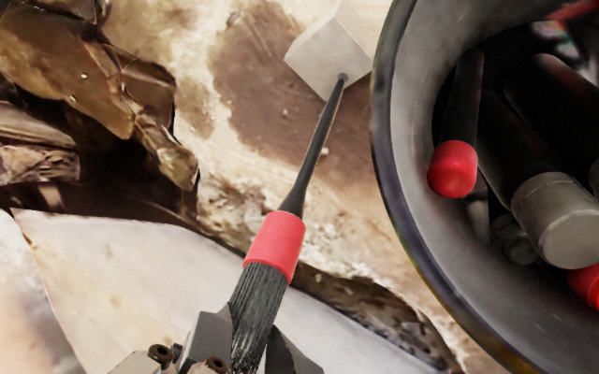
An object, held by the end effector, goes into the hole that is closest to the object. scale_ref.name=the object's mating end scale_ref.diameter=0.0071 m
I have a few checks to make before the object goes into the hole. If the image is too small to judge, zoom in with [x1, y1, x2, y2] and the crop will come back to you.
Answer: [280, 50, 380, 150]
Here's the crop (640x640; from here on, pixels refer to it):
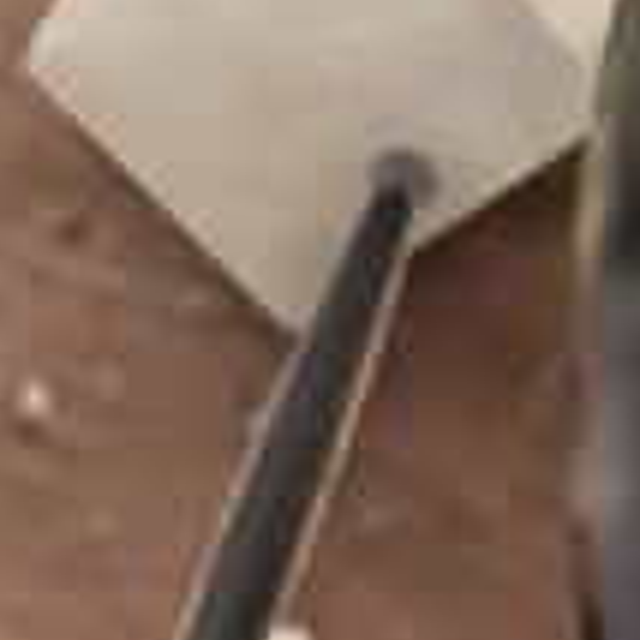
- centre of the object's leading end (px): (396, 195)
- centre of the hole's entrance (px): (402, 181)
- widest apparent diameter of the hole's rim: 75 px
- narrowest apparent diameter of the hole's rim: 63 px
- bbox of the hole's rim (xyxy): [365, 148, 438, 213]
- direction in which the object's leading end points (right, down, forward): [0.28, -0.72, 0.63]
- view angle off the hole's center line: 36 degrees
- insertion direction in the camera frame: [0.29, -0.74, 0.60]
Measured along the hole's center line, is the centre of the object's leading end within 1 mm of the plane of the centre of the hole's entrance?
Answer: yes
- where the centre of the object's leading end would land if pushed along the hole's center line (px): (396, 194)
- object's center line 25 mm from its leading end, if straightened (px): (339, 344)
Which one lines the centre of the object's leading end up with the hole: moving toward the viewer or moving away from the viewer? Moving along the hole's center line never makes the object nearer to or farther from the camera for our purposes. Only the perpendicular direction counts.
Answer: toward
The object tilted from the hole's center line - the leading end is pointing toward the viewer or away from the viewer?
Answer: away
